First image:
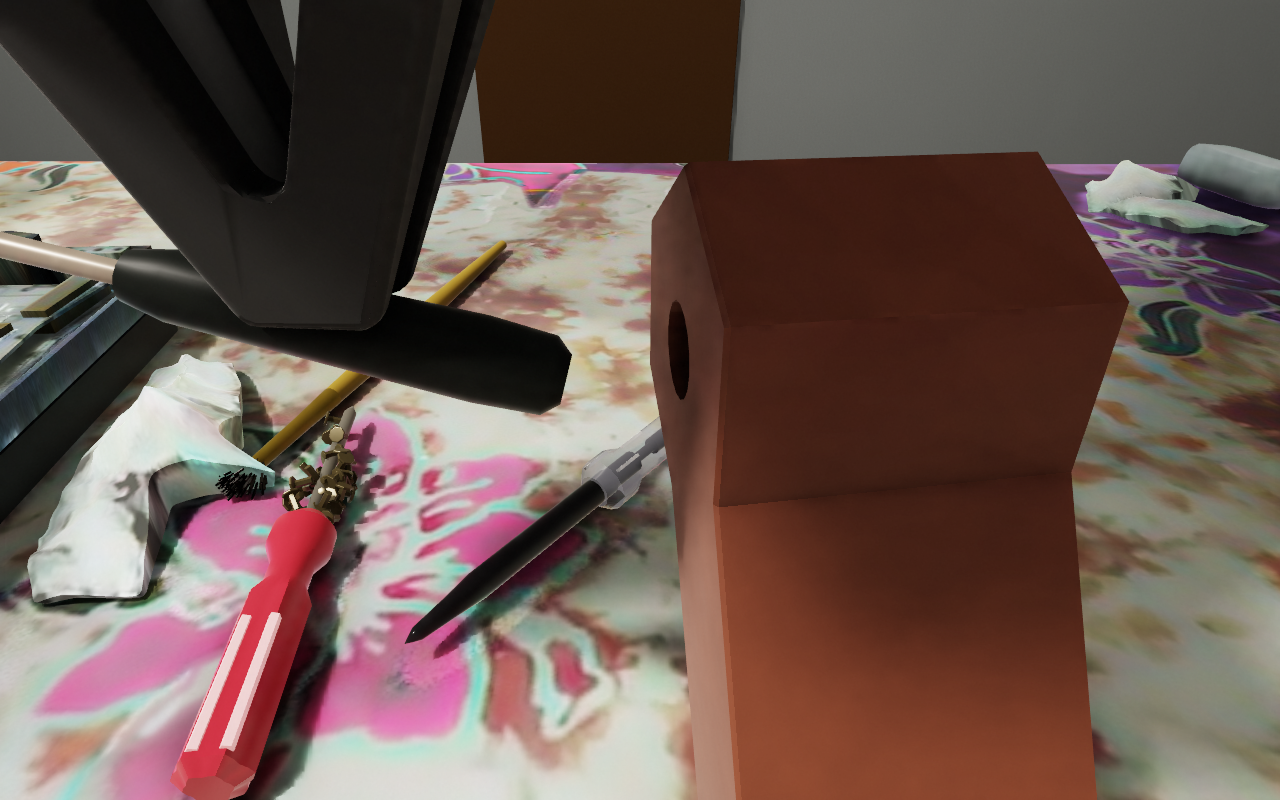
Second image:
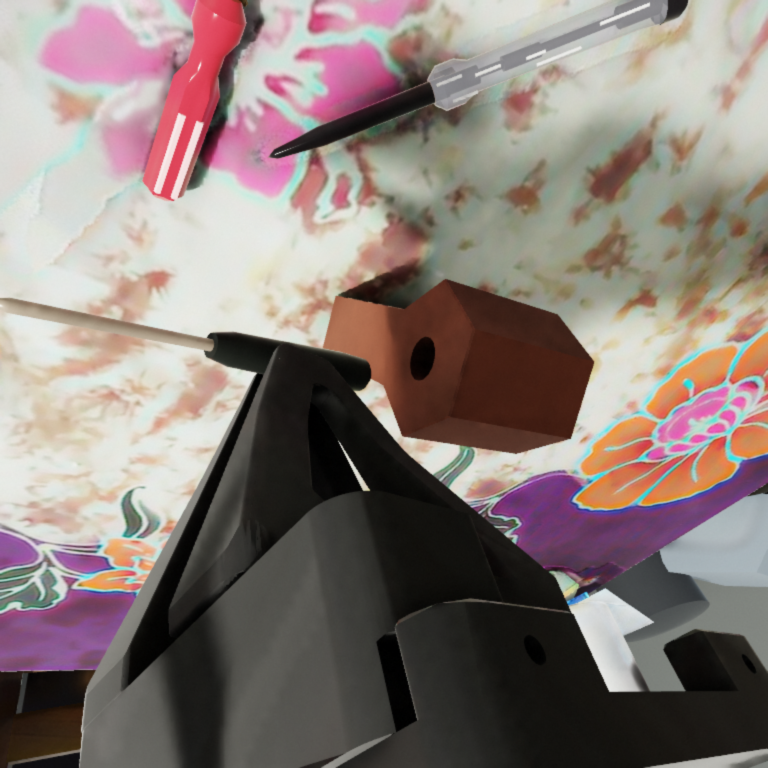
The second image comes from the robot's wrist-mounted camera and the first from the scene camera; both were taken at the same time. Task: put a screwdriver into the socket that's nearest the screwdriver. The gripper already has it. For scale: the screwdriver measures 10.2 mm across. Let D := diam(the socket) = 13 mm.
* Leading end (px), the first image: (566, 379)
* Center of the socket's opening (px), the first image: (678, 350)
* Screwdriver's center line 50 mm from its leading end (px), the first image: (120, 273)
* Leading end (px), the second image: (364, 375)
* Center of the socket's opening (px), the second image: (422, 358)
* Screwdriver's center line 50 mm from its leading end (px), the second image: (206, 344)
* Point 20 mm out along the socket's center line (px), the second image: (361, 344)
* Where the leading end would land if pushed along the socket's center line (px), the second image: (409, 384)
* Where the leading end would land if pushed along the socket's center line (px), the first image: (694, 370)
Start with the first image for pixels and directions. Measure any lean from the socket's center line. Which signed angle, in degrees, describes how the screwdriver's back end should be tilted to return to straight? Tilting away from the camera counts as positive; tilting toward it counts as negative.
-3°
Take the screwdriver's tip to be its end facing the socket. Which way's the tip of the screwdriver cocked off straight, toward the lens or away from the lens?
Toward
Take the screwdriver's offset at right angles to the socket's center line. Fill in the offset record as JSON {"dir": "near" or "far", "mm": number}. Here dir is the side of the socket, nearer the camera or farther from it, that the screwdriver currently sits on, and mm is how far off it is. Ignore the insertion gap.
{"dir": "near", "mm": 8.9}
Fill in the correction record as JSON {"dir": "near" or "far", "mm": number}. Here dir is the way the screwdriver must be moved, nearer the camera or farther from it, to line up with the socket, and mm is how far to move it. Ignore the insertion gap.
{"dir": "far", "mm": 8.9}
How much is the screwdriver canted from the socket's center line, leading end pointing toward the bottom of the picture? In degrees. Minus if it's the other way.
18
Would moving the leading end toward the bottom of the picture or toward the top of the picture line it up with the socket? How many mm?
Up, 2.7 mm
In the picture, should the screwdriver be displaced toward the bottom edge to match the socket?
No
